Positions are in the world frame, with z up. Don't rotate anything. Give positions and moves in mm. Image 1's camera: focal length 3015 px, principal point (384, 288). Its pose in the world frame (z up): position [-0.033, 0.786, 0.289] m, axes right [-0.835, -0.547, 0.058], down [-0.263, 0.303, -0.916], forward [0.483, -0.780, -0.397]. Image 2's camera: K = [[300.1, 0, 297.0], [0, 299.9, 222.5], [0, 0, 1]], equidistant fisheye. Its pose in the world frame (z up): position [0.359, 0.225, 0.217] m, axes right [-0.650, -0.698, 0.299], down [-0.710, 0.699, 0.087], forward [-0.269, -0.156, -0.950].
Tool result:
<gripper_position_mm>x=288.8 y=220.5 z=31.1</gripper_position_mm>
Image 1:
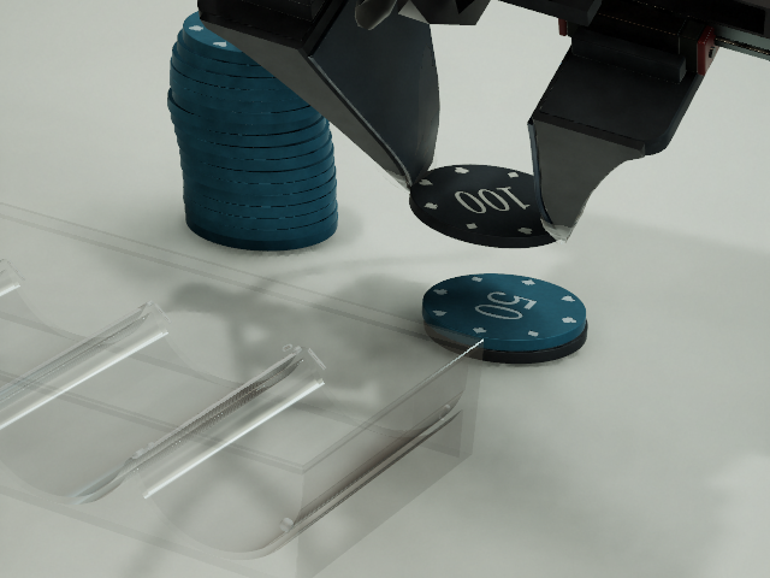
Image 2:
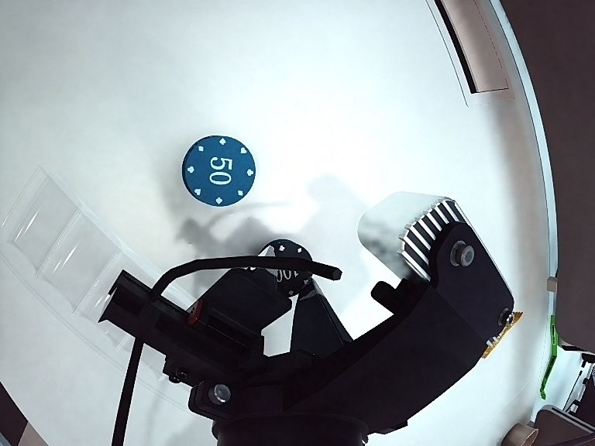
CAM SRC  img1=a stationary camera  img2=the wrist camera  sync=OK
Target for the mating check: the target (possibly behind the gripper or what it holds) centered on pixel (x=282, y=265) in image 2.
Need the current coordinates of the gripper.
x=288.8 y=220.5 z=31.1

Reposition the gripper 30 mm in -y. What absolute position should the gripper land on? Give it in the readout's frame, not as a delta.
x=288.8 y=190.5 z=31.1
